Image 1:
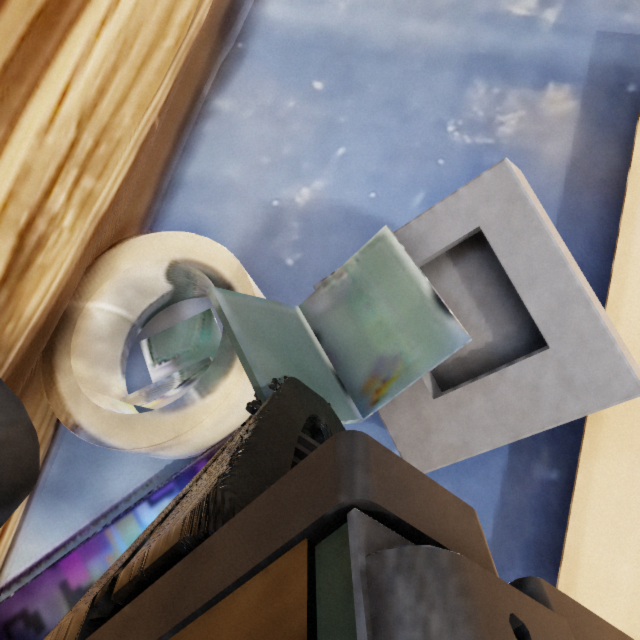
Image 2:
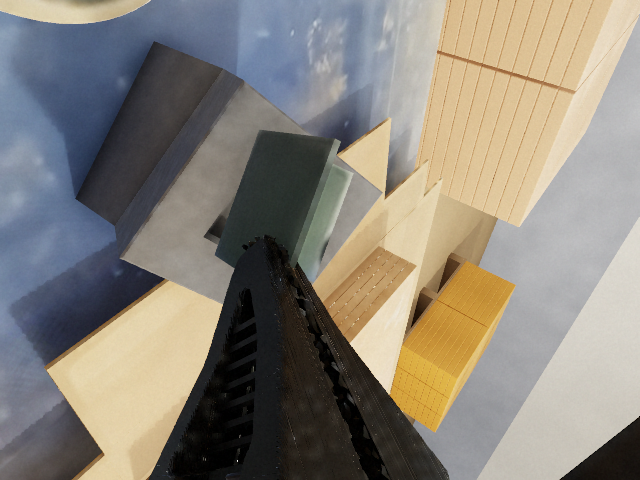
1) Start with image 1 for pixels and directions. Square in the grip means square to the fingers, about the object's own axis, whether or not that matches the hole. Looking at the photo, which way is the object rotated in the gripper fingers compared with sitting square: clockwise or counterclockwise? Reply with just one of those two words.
clockwise
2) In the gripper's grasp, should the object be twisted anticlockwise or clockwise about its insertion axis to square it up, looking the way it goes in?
Anticlockwise
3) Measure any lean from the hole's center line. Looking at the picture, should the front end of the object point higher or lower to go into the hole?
higher
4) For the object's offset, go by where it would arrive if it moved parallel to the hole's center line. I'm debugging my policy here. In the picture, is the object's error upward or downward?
Upward
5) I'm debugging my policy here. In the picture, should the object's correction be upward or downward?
Downward
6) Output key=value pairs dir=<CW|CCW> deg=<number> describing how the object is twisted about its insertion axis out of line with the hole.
dir=CCW deg=11.0
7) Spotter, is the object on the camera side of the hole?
No
